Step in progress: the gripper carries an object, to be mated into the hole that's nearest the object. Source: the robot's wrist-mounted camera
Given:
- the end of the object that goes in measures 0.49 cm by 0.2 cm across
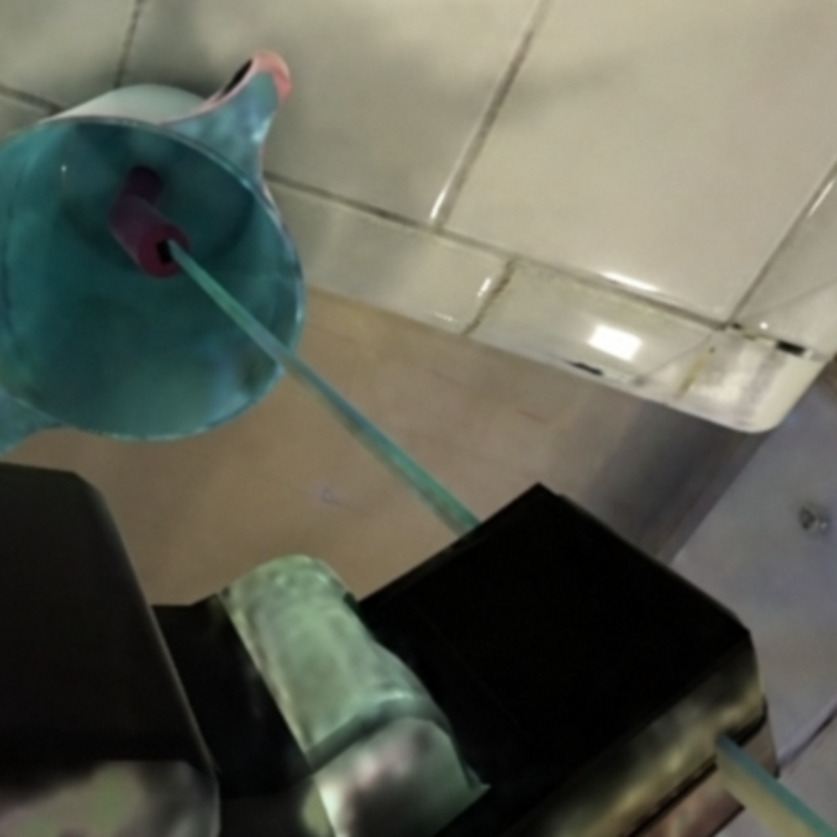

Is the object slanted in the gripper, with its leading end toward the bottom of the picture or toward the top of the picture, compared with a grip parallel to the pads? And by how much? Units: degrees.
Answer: 0°

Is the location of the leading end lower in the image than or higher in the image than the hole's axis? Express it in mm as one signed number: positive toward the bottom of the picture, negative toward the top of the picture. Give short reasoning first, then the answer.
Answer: Leading end at (172, 248), hole at (164, 252)
Gap along the axis ≈ 2.4 mm
Pushed straight in, it lands at (169, 245)
Its miss has a component of 6.4 px toward the top of the picture
Scale that way ≈ 3.81 px/mm
Offset = 6.4 / 3.81 = 1.7 mm
=> -1.7

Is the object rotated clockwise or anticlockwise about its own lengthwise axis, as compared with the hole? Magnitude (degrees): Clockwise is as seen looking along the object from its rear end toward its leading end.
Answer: 3° anticlockwise
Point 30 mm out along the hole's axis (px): (204, 291)
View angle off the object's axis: 24°
